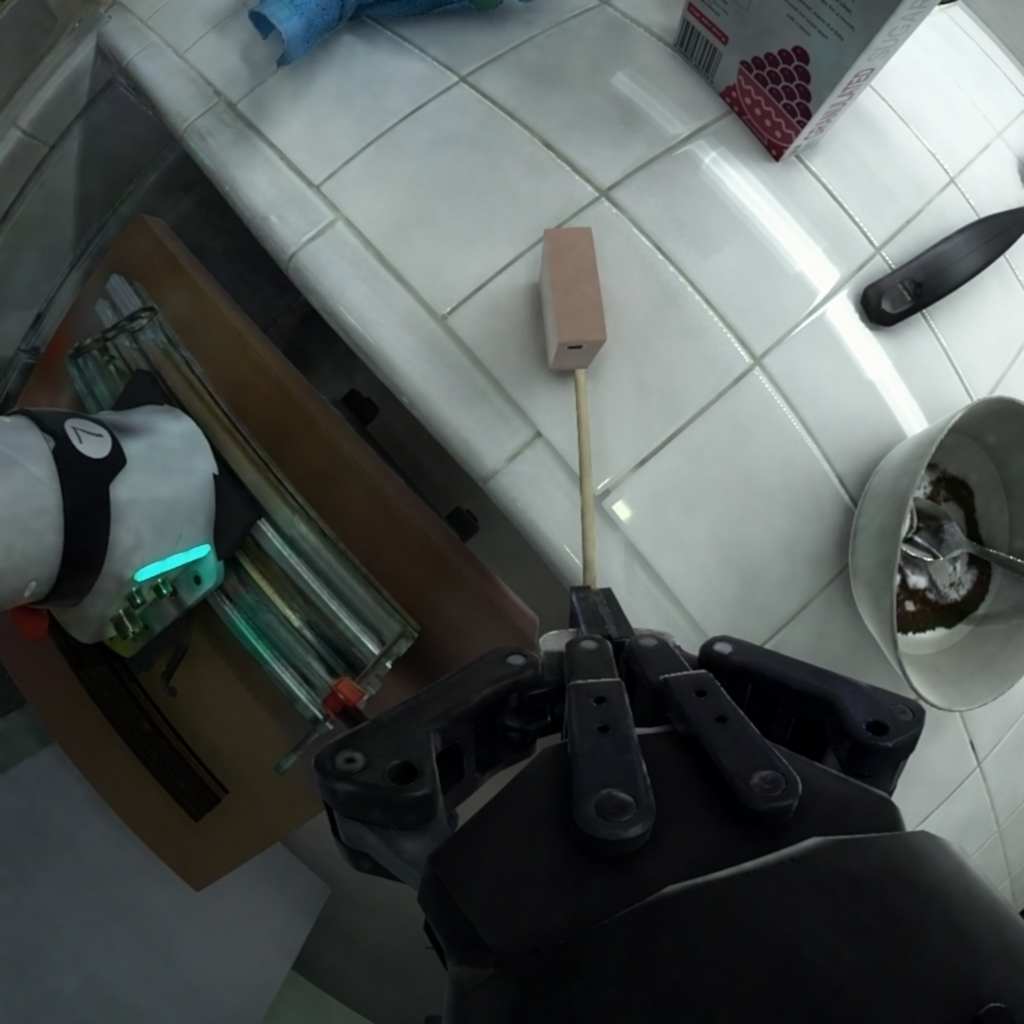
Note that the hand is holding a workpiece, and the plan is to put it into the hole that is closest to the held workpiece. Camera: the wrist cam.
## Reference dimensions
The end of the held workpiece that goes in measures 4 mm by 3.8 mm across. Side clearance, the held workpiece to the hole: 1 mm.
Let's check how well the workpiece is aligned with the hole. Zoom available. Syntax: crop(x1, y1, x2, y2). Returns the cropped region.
crop(500, 310, 660, 470)
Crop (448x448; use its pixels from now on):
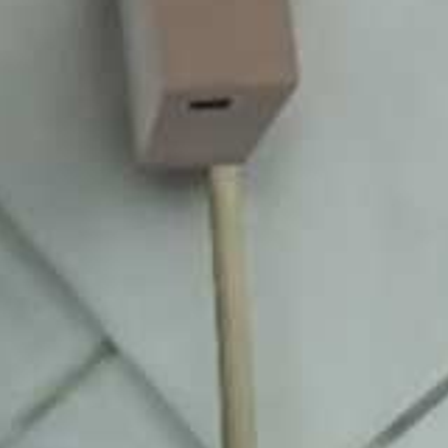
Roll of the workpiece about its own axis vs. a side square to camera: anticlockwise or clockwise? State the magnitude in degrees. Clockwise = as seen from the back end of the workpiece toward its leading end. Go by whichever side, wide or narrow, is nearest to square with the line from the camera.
Hard to tell from this view: somewhere between 18° clockwise and 25° anticlockwise. I'd look again from closer, or from another side.
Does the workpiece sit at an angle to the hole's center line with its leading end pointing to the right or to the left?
right
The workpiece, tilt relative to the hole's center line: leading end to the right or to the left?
right
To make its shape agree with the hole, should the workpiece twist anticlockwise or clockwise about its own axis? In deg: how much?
Can't tell exactly from this view: probably between 21° clockwise and 22° anticlockwise. A closer look or another angle would help.
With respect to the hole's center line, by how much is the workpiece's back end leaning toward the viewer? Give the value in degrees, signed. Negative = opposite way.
15
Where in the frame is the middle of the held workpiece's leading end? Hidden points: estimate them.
(223, 172)
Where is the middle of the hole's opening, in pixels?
(210, 104)
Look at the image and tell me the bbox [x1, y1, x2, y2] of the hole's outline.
[186, 97, 235, 110]
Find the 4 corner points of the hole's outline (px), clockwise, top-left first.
(190, 101), (235, 97), (230, 107), (186, 110)
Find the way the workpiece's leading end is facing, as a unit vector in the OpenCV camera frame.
[-0.02, -0.98, 0.17]
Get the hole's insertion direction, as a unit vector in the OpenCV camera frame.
[-0.09, -0.99, -0.08]
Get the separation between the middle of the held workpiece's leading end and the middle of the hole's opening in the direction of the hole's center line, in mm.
9.2 mm
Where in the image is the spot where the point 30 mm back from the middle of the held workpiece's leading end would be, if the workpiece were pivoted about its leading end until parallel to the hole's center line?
(246, 400)
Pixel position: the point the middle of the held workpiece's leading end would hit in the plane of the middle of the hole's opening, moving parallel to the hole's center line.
(215, 104)
